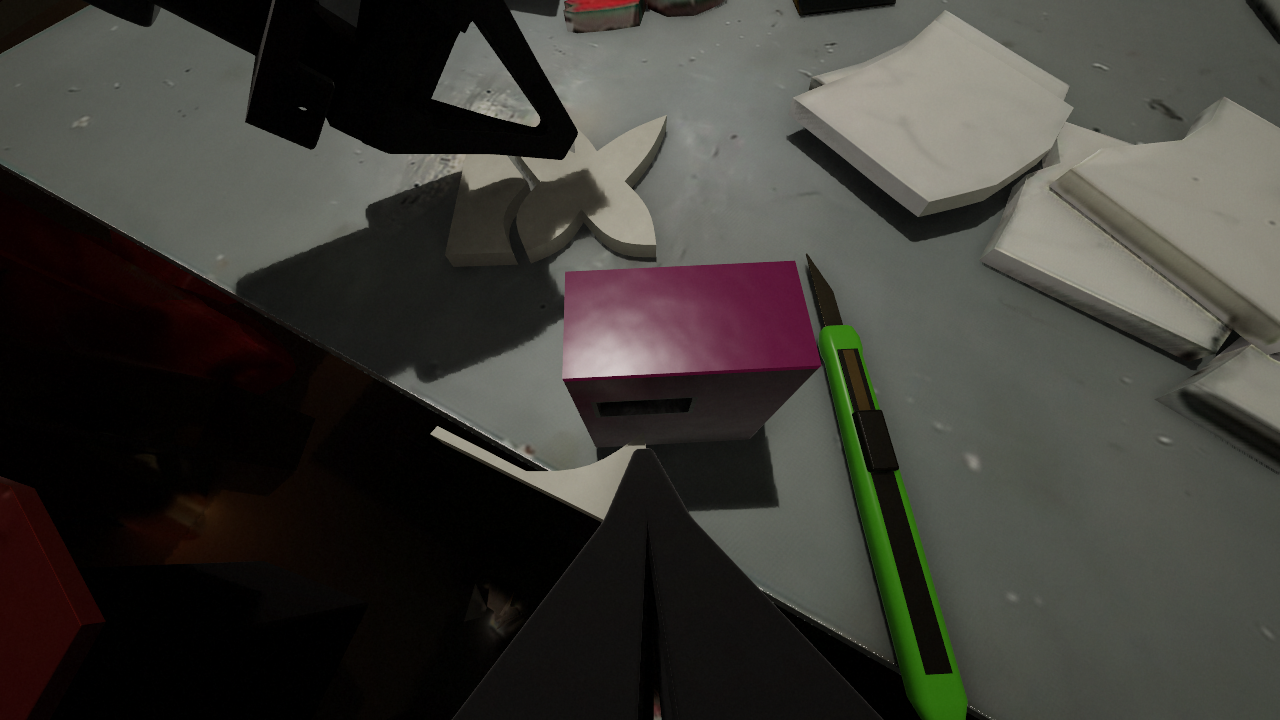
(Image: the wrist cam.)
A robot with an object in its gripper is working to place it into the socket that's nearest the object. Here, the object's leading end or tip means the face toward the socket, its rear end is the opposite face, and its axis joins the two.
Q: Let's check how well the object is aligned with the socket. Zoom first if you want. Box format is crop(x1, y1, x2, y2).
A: crop(580, 320, 750, 490)
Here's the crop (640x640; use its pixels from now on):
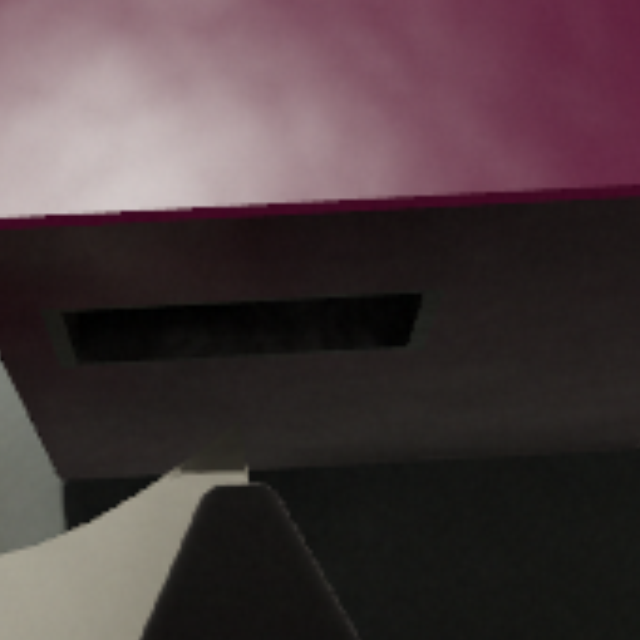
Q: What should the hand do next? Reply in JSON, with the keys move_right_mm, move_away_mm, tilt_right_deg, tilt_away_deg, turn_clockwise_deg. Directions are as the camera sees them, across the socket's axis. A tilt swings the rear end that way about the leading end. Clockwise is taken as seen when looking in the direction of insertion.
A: {"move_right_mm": 0.6, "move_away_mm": -9.1, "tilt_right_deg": 27, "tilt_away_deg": 6, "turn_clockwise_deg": 1}
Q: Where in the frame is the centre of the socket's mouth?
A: [242, 330]
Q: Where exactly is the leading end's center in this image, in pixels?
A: [241, 439]
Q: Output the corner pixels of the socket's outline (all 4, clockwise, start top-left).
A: [60, 311], [424, 292], [406, 346], [78, 364]
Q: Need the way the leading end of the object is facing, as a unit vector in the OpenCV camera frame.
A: [0.42, -0.80, 0.44]
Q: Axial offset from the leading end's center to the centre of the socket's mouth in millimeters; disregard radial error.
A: 6.0 mm
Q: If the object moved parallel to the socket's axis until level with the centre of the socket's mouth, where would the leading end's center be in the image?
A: [237, 365]
